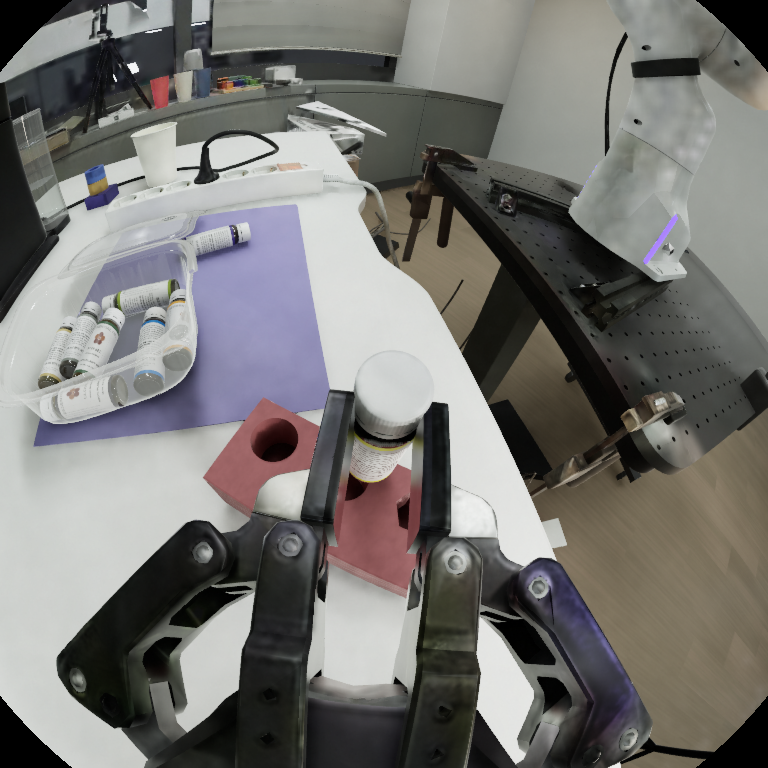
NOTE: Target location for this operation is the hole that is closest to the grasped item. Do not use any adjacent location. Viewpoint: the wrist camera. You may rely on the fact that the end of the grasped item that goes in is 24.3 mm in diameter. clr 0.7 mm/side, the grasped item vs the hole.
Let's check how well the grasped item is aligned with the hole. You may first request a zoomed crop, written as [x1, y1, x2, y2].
[240, 260, 520, 540]
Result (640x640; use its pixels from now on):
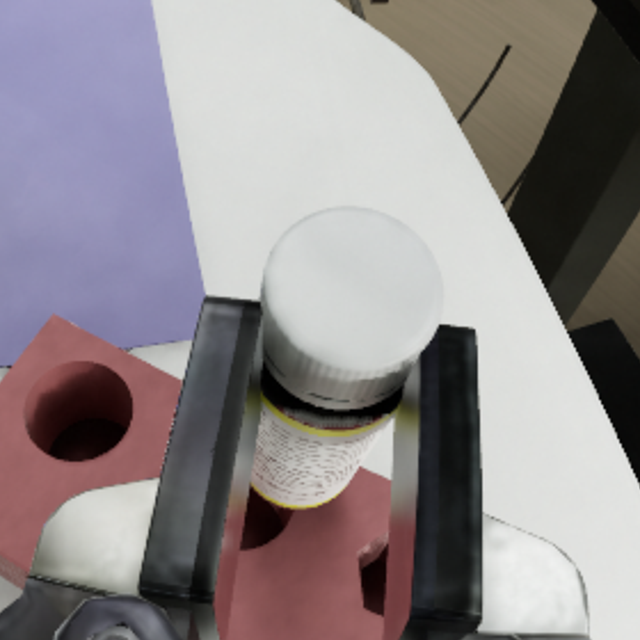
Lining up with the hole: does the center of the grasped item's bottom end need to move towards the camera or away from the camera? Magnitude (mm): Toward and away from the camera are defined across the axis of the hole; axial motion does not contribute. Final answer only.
towards, 6 mm
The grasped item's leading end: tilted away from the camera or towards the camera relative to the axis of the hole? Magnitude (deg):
away, 10.1°
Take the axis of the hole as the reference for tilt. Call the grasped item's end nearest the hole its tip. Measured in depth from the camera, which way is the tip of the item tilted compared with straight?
Away from the camera
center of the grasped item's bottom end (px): [296, 454]
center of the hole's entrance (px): [237, 493]
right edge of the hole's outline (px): [296, 504]
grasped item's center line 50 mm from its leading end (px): [325, 372]
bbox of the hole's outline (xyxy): [178, 440, 295, 550]
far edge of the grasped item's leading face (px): [305, 400]
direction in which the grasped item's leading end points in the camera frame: [-0.12, 0.44, 0.89]
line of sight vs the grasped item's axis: 14.5°
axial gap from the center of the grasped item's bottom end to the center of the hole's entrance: 13 mm
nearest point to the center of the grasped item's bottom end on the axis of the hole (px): [239, 471]
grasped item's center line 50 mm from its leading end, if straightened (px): [330, 319]
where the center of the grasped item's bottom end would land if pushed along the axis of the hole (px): [291, 477]
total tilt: 10.2°
